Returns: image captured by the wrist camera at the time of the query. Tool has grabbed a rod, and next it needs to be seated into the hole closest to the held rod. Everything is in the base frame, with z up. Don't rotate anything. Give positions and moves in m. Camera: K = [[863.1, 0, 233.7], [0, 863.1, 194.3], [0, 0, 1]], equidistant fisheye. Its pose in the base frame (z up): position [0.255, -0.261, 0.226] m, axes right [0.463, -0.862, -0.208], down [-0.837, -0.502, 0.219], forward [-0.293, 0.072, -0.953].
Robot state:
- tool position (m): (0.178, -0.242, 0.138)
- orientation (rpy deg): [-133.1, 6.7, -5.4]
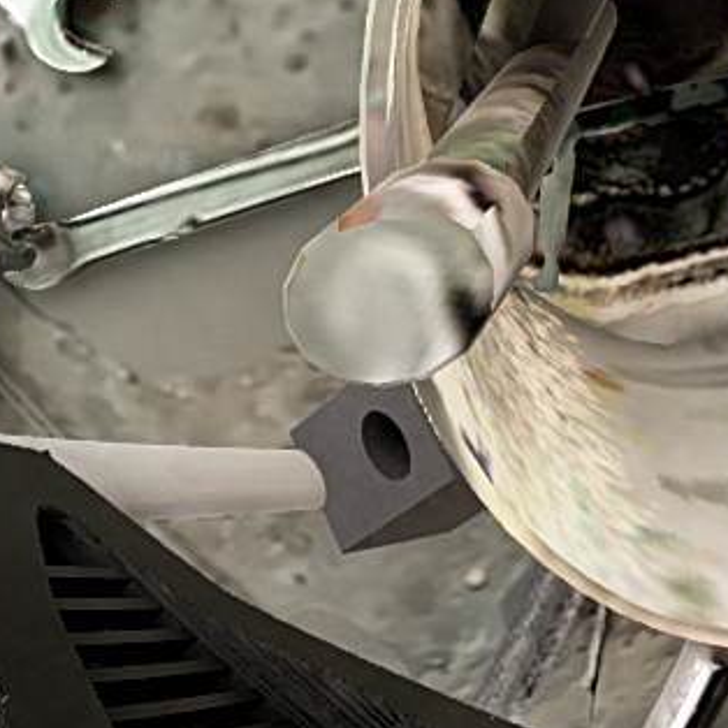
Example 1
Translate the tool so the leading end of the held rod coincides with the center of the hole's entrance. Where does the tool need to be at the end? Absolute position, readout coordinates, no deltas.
(0.185, -0.255, 0.122)
